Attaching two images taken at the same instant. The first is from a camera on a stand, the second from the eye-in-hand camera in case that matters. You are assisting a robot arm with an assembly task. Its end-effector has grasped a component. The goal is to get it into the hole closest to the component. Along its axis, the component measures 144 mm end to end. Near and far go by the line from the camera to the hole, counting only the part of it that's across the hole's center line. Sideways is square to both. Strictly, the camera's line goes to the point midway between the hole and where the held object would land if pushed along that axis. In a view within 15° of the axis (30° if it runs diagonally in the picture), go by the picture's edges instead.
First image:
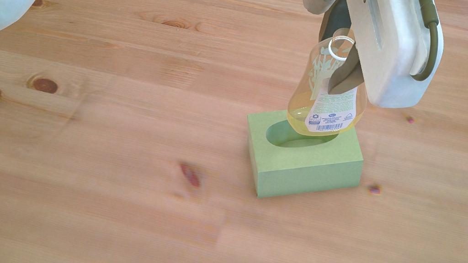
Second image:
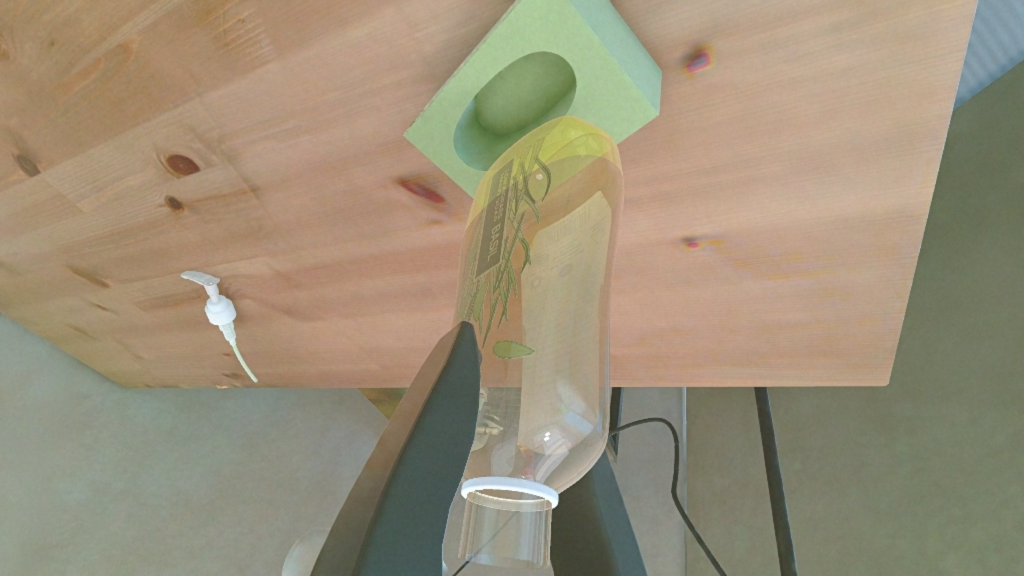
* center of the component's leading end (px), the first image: (322, 120)
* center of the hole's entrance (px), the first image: (302, 131)
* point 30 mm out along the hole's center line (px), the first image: (304, 114)
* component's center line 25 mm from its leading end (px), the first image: (326, 107)
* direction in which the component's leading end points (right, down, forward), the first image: [-0.04, 0.48, 0.88]
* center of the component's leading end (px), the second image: (539, 173)
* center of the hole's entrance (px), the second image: (509, 118)
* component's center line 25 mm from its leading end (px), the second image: (535, 213)
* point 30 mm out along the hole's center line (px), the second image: (493, 150)
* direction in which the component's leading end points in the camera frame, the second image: [0.10, -0.79, 0.60]
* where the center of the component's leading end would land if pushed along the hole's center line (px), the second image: (556, 126)
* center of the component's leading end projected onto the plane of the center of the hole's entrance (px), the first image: (320, 144)

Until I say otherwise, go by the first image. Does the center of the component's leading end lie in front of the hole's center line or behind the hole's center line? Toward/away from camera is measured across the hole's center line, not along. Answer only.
in front

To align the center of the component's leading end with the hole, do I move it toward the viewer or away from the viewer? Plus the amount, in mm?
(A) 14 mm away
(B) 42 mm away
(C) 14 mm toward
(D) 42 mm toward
A

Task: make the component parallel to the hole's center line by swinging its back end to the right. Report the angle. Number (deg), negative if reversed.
-4.2

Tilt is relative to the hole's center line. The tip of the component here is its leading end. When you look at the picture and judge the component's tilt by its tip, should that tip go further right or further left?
The tip should go further right.

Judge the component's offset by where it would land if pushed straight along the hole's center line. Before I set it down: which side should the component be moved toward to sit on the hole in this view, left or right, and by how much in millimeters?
Left, 19 millimeters

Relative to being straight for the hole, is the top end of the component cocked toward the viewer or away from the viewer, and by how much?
Toward the viewer, 8.2°

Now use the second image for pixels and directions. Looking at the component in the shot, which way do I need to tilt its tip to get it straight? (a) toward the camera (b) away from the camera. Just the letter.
b

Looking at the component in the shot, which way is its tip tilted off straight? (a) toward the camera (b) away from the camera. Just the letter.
a

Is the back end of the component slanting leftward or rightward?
It slants rightward.

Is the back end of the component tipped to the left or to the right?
right
